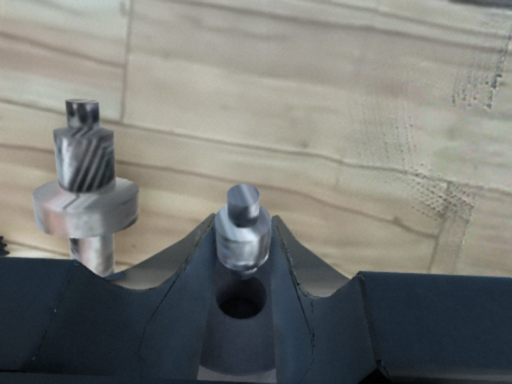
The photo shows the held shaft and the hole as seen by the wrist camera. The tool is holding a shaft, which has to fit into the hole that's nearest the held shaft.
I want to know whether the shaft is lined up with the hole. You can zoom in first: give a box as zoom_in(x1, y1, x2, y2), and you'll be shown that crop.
zoom_in(150, 170, 360, 380)
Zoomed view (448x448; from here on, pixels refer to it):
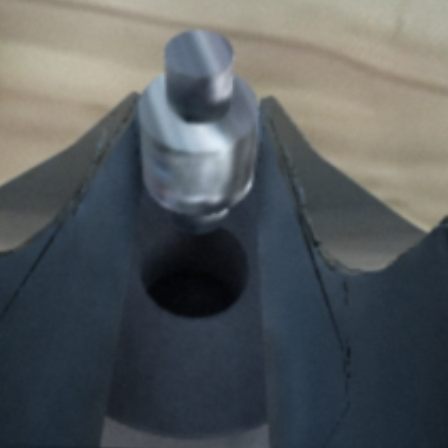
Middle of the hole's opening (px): (194,266)
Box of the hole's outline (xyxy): [139, 219, 248, 317]
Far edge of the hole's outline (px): (199,219)
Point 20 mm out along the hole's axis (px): (200,213)
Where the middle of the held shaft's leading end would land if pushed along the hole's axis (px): (194,247)
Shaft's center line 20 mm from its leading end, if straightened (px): (204,147)

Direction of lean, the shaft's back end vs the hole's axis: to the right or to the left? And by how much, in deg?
4° left

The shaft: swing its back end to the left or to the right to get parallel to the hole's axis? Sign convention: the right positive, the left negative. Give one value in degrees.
+4

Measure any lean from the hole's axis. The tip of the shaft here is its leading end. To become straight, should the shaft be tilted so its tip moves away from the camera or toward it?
It should be tilted so its tip moves away from the camera.

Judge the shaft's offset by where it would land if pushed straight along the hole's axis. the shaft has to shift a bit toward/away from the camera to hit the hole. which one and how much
toward, 4.7 mm
